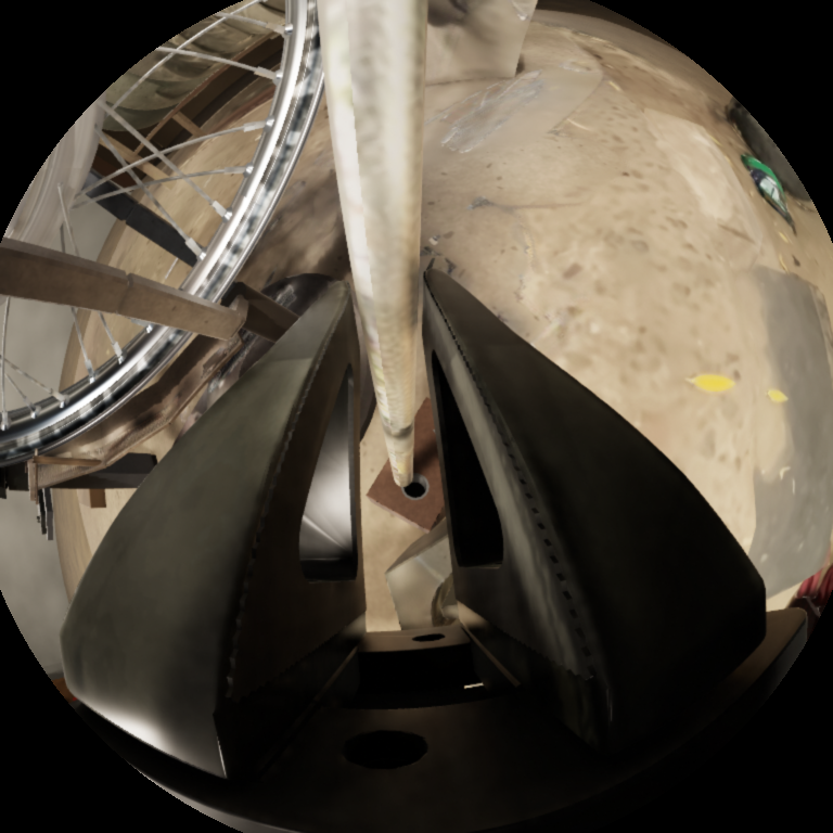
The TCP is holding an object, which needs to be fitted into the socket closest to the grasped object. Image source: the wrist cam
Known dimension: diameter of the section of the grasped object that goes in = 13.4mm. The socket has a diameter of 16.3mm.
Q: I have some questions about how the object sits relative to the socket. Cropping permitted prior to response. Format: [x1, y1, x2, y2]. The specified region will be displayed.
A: [340, 410, 450, 520]
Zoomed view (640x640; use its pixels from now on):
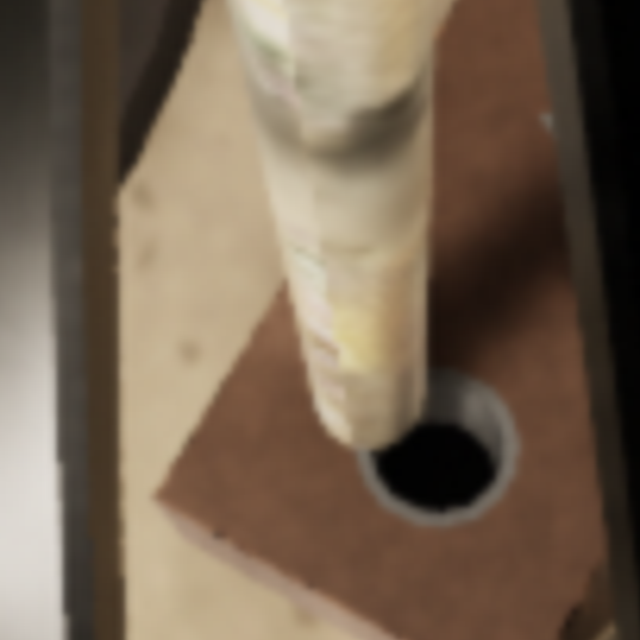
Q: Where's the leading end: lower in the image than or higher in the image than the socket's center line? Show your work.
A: Leading end at (369,395), socket at (437,446)
Gap along the axis ≈ 1.0 mm
Pushed straight in, it lands at (369,397)
Its miss has a component of 48.9 px toward the top of the picture
Scale that way ≈ 7.91 px/mm
Offset = 48.9 / 7.91 = 6.2 mm
=> higher
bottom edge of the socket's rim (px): (437,513)
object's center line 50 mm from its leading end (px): (360,279)
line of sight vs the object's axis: 13°
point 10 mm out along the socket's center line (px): (438,429)
